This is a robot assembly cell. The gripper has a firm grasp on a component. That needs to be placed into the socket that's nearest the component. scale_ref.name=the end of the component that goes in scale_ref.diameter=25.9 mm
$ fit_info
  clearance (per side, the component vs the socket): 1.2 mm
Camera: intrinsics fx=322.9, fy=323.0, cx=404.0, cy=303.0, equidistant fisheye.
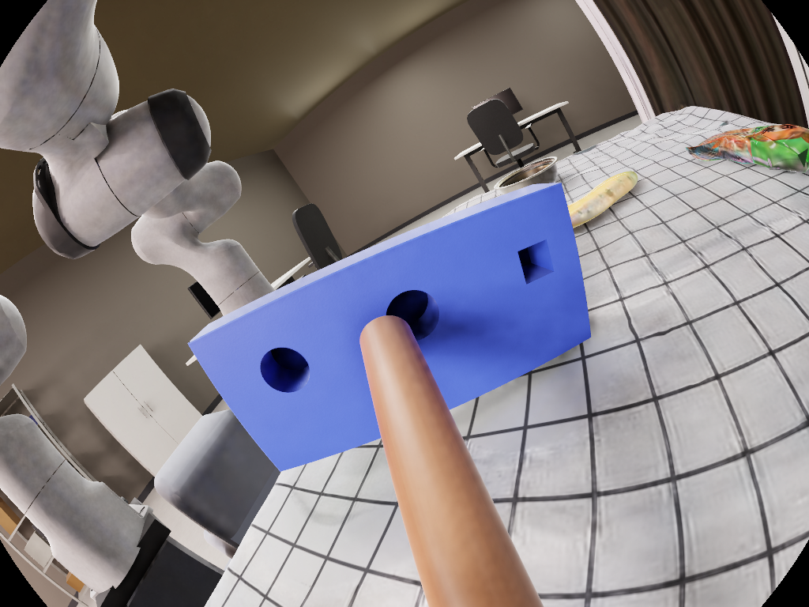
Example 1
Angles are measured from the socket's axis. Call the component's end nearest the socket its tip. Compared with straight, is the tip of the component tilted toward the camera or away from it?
The tip is tilted 12° toward the camera.

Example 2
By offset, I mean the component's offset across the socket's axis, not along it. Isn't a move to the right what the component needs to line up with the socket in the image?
Yes
